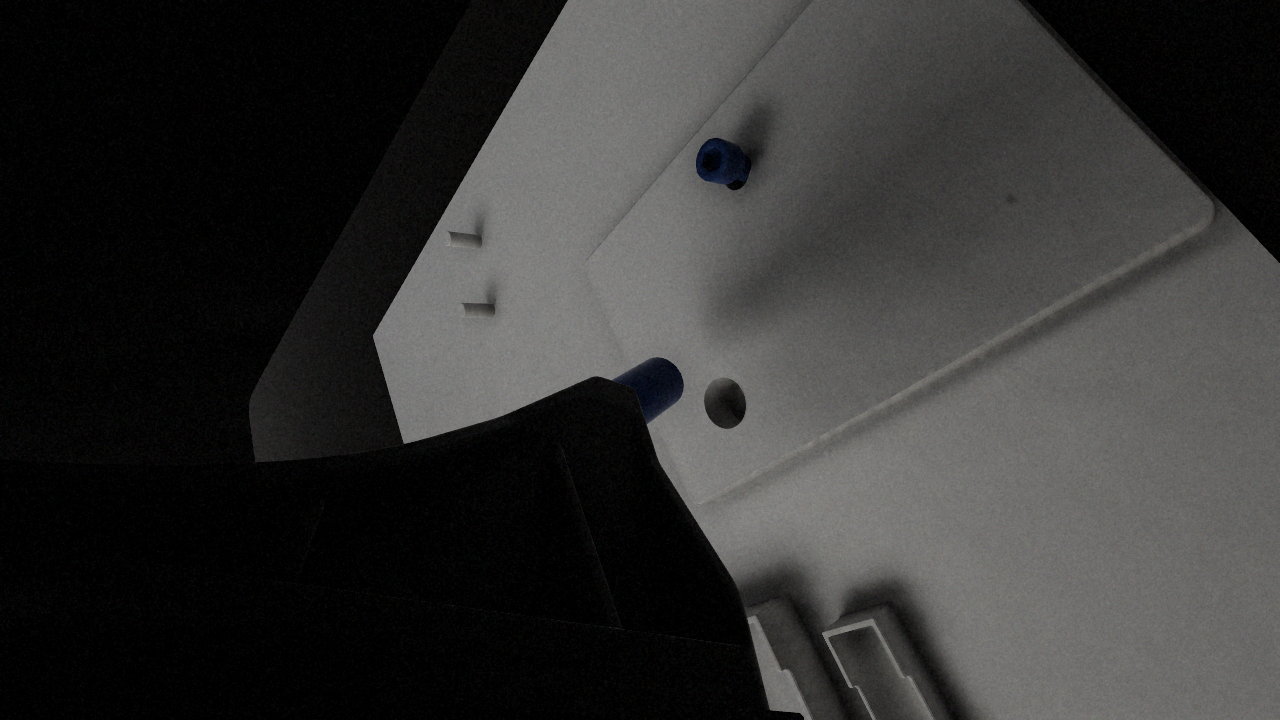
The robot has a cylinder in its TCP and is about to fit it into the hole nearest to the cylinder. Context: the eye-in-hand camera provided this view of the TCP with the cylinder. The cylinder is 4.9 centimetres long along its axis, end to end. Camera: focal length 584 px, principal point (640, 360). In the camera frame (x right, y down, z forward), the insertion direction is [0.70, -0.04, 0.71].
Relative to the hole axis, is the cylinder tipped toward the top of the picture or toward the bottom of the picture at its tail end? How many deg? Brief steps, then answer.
Leading end at (661, 381)
10 mm back along its center line: (644, 392)
If it were straight, that would be at (637, 383)
The difference has a component of 9.4 px toward the bottom of the picture
At about 3.48 px/mm, that's 9.4 / 3.48 = 2.7 mm
Its tail end leans asin(2.7 / 10) = 16° that way, so its leading end points toward the top of the picture
=> 16 degrees down
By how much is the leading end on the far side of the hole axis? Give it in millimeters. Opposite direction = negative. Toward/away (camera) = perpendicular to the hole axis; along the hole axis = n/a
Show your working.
Leading end at (661, 381), hole at (724, 403)
Gap along the axis ≈ 25.4 mm
Pushed straight in, it lands at (712, 376)
Its miss has a component of 7.8 px further from the camera
Scale that way ≈ 2.44 px/mm
Offset = 7.8 / 2.44 = 3.2 mm
=> +3.2
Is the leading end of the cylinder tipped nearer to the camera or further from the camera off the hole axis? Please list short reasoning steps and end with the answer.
Leading end at (661, 381)
10 mm back along its center line: (644, 392)
If it were straight, that would be at (637, 383)
The difference has a component of 4.2 px nearer to the camera
At about 2.47 px/mm, that's 4.2 / 2.47 = 1.7 mm
Its tail end leans asin(1.7 / 10) = 10° that way, so its leading end points further from the camera
=> further
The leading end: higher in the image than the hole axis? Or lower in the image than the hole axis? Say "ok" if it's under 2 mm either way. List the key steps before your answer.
Leading end at (661, 381), hole at (724, 403)
Gap along the axis ≈ 25.4 mm
Pushed straight in, it lands at (712, 376)
Its miss has a component of 28.1 px toward the top of the picture
Scale that way ≈ 3.04 px/mm
Offset = 28.1 / 3.04 = 9.2 mm
=> higher
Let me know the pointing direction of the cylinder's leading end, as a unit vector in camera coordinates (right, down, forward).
[0.51, -0.28, 0.81]
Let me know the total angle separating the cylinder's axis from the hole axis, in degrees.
19
